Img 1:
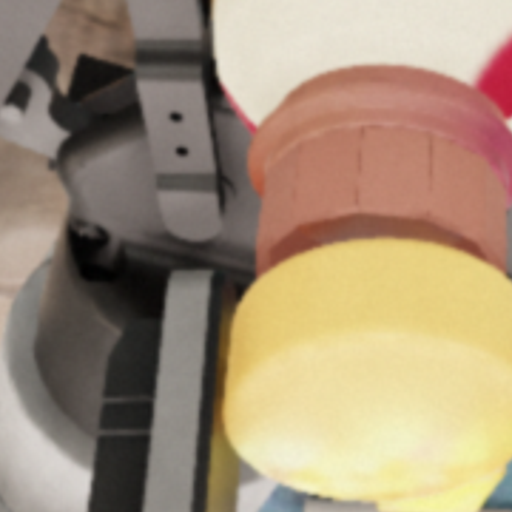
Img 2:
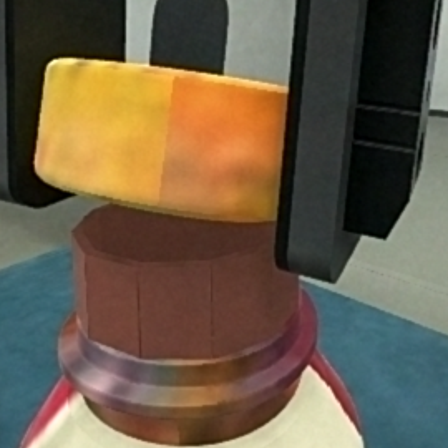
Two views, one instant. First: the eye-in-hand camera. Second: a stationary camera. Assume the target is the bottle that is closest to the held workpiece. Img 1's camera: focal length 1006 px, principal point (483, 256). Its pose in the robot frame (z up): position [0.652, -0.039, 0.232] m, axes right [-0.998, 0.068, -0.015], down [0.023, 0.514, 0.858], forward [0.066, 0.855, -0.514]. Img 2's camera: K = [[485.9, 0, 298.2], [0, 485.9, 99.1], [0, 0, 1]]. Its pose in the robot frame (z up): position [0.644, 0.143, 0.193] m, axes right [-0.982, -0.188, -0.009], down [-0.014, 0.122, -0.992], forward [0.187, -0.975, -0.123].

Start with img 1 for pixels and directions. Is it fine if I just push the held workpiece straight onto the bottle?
No. Swing the held workpiece's tail end 5 degrees left and 10 degrees farther from the camera, pivoting on its leading end. Move the held workpiece 1.1 mm left and 2.8 mm closer to the camera. Then guide it straight on.
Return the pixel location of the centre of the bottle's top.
(380, 278)
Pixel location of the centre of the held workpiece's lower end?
(385, 323)
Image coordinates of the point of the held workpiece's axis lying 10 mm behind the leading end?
(387, 387)
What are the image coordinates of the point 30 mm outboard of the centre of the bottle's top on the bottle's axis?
(363, 501)
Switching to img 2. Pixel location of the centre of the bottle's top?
(190, 216)
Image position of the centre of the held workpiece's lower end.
(184, 189)
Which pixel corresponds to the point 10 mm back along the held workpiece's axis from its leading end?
(193, 120)
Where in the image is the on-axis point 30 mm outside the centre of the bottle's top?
(183, 16)
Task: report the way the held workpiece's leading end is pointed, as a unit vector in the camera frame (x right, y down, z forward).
[-0.13, 0.99, 0.00]
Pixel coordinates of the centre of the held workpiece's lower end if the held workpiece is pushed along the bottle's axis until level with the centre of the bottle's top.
(186, 223)
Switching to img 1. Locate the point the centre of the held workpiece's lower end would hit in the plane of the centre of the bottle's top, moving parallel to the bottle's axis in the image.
(388, 289)
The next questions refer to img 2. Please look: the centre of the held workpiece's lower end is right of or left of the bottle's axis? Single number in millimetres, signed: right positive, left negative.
-0.7
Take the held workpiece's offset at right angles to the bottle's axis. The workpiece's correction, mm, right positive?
0.7 mm
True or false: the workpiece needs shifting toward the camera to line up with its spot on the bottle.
False
